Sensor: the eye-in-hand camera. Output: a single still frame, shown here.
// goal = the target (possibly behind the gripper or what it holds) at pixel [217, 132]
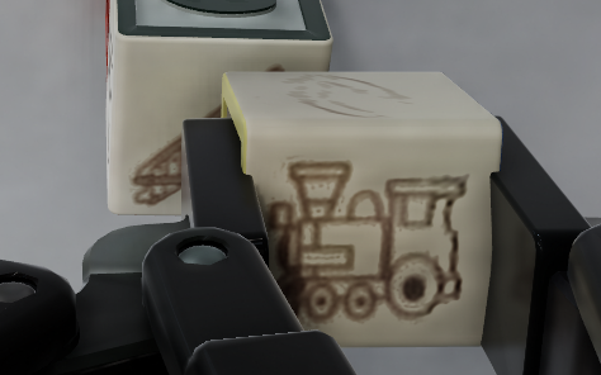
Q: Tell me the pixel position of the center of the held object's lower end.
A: [327, 169]
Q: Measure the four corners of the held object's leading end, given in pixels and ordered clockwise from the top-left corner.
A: [221, 69], [441, 69], [429, 264], [217, 265]
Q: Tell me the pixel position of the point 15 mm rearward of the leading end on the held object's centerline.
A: [347, 203]
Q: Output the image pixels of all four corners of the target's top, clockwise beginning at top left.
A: [115, 35], [335, 41], [309, 220], [107, 217]
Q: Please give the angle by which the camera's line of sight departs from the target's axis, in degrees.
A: 34
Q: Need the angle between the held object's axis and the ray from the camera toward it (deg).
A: 19
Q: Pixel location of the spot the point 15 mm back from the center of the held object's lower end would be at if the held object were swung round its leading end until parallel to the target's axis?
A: [345, 237]
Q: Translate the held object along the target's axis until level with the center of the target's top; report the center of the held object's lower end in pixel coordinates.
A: [320, 140]
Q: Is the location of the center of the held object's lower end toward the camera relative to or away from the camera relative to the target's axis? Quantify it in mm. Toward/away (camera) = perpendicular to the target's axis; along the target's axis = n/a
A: 5 mm away
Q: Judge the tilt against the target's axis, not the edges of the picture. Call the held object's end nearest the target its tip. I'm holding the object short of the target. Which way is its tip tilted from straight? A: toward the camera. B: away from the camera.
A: B
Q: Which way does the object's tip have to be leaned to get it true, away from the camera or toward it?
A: Toward
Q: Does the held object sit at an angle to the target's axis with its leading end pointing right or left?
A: left
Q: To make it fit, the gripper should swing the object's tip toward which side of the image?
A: Right
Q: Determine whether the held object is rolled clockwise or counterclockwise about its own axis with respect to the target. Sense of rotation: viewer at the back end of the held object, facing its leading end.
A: counterclockwise
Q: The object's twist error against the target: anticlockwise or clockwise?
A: The twist error is anticlockwise.
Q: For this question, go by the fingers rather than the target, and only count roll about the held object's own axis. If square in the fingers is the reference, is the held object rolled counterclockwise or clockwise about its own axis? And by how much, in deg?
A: 1 degree clockwise
